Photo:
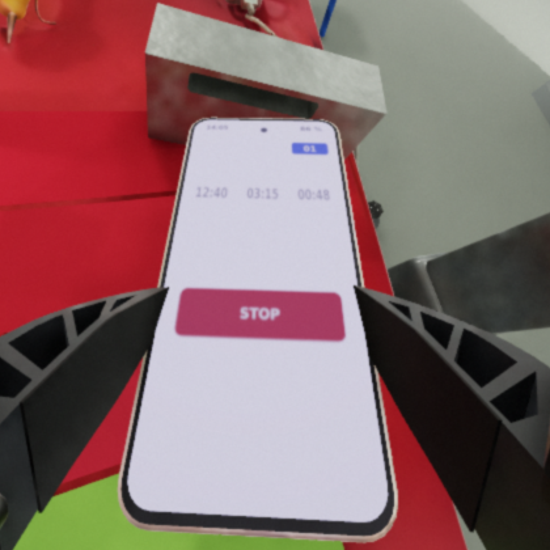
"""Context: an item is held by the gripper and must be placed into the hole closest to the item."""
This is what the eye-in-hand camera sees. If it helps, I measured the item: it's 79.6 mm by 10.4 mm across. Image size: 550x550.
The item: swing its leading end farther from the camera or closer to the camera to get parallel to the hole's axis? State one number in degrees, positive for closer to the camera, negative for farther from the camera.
8

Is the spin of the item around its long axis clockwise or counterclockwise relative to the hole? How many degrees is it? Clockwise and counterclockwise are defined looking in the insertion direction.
16° counterclockwise

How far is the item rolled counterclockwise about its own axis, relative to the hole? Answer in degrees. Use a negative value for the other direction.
16

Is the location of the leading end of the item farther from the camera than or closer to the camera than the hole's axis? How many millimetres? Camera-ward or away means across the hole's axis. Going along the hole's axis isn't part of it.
15.1 mm closer

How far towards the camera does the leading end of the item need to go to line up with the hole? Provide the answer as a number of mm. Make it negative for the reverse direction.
-15.1
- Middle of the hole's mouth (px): [254, 97]
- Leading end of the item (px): [264, 124]
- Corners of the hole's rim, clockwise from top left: [189, 71], [320, 103], [310, 119], [187, 91]
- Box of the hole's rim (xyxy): [187, 71, 320, 119]
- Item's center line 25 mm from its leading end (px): [263, 157]
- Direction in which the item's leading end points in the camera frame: [0.04, -0.84, 0.53]
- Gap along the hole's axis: 35.6 mm
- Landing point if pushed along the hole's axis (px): [265, 78]
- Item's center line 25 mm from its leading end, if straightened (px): [263, 161]
